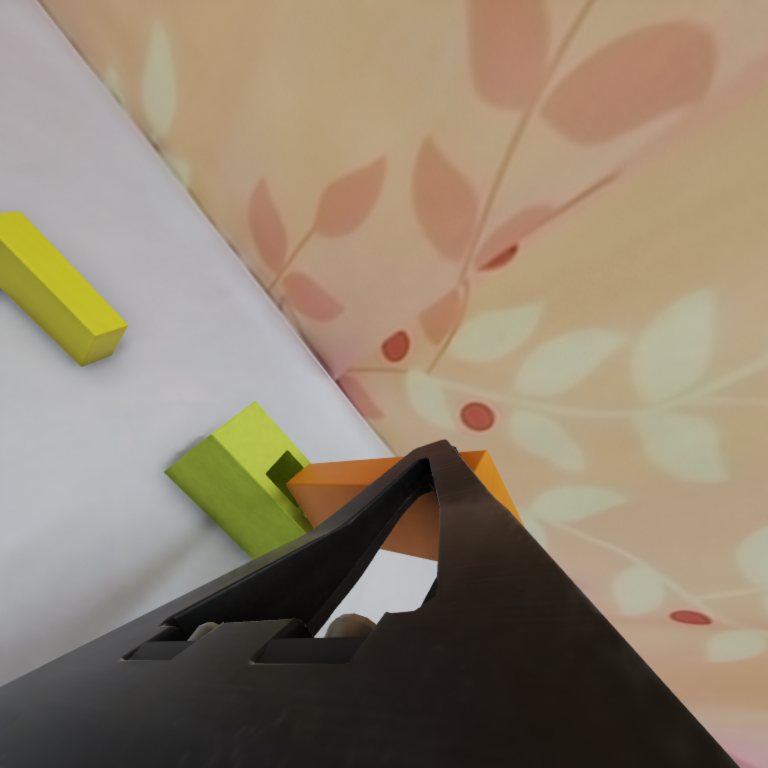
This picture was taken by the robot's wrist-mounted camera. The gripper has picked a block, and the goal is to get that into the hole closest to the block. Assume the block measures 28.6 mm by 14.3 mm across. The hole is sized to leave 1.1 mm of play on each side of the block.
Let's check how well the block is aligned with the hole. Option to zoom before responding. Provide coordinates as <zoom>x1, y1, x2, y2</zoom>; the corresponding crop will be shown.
<zoom>190, 330, 480, 620</zoom>
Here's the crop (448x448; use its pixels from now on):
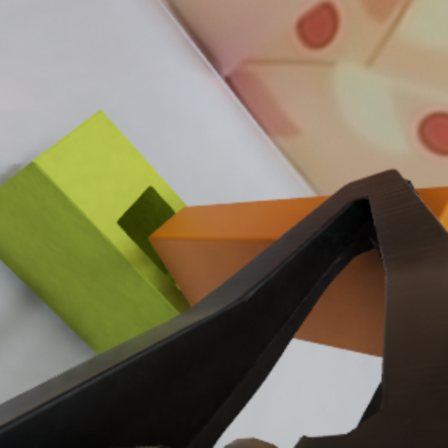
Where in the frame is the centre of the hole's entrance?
[168, 240]
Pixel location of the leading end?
[191, 261]
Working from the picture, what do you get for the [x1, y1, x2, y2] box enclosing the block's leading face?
[146, 205, 231, 319]
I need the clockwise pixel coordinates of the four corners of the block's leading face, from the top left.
[146, 238], [184, 205], [231, 282], [198, 319]
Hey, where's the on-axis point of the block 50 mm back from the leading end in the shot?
[313, 270]
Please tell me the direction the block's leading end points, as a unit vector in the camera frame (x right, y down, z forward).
[-0.69, 0.22, 0.69]
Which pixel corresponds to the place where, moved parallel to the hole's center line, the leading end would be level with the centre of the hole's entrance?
[181, 265]
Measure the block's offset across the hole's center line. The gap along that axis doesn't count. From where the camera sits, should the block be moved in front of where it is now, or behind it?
in front
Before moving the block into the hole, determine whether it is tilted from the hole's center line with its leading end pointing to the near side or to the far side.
far side
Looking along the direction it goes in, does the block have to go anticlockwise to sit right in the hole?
Yes
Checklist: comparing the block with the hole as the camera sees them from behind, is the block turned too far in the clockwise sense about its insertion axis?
Yes
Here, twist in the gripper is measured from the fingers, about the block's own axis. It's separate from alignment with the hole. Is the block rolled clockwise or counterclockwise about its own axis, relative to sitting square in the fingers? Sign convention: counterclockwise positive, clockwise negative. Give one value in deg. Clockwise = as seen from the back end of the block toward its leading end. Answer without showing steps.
0
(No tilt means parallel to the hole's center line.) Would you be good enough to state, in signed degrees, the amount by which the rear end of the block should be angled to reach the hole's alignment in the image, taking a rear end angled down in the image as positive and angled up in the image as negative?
-12°
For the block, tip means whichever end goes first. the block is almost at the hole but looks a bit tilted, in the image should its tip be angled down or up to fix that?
its tip should be angled down.
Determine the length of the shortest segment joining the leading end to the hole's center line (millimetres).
8.2 mm
